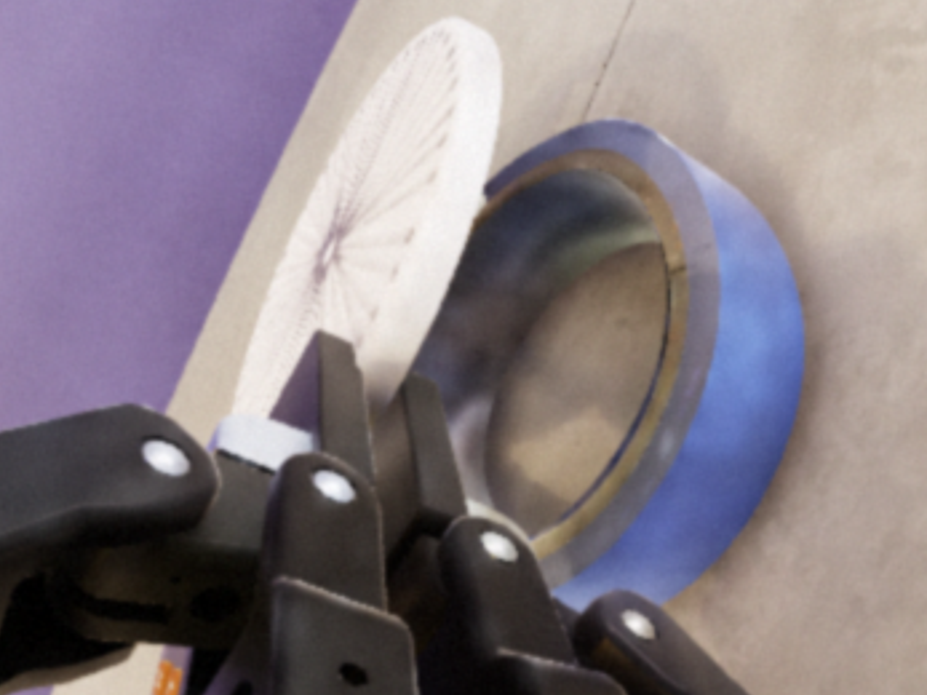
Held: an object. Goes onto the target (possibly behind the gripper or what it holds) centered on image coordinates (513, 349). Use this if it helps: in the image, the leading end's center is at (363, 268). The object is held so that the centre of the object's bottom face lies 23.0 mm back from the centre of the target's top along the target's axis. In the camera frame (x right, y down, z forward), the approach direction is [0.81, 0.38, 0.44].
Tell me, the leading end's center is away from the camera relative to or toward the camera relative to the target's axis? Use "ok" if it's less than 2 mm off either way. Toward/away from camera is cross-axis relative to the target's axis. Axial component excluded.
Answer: away

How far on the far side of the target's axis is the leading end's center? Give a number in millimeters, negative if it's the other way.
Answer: 25.0

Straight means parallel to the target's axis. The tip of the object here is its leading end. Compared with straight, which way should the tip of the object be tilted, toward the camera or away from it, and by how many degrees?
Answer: Away from the camera, 10°

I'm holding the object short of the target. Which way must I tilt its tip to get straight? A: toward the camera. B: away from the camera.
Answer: B

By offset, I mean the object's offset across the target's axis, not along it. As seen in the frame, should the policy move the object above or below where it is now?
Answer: Below

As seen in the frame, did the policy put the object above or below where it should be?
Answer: Above

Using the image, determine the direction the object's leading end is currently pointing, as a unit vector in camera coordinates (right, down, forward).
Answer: [0.88, 0.40, 0.28]

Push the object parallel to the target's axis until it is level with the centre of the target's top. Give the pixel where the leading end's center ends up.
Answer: (454, 310)

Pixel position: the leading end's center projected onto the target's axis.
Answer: (414, 304)

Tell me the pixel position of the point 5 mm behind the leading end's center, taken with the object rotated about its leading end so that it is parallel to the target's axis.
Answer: (342, 258)

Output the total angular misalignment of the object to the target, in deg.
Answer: 10°
